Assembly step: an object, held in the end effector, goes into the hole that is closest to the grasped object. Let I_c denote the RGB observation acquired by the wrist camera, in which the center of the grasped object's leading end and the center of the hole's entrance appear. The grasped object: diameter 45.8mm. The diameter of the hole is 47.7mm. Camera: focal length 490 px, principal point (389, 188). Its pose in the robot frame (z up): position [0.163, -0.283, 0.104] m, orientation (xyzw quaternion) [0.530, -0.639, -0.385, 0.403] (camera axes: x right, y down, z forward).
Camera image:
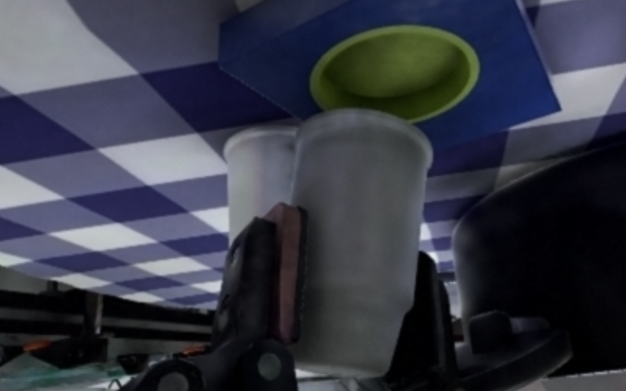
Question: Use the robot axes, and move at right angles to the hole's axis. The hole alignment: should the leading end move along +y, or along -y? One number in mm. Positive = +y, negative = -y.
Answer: -13.5

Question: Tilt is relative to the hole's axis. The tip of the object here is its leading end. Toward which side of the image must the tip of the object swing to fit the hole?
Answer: Left

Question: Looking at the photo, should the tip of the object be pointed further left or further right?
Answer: It should be pointed further left.

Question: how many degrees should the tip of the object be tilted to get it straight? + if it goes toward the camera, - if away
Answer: +6°

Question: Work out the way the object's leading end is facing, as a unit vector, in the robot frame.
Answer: [-0.11, -0.18, -0.98]

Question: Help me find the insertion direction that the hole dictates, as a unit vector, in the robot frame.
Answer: [0.00, 0.00, -1.00]

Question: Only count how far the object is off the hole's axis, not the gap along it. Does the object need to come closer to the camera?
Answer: Yes.

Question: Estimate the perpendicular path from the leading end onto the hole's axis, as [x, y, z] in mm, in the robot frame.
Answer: [13.9, -13.5, 0.0]

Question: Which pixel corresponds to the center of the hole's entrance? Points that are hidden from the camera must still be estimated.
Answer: (395, 83)

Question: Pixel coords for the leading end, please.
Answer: (363, 149)

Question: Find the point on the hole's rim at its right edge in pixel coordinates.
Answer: (470, 75)

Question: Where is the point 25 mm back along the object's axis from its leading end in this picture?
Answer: (355, 218)

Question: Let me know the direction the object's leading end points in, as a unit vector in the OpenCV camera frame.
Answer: [0.09, -0.88, 0.46]

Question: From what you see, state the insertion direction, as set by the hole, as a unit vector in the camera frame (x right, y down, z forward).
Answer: [-0.11, -0.92, 0.38]

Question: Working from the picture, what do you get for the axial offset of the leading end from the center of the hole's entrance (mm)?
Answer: 14.2

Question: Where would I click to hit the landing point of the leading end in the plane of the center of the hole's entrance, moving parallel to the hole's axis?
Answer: (360, 112)

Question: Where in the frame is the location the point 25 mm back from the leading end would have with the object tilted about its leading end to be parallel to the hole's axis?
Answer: (370, 220)
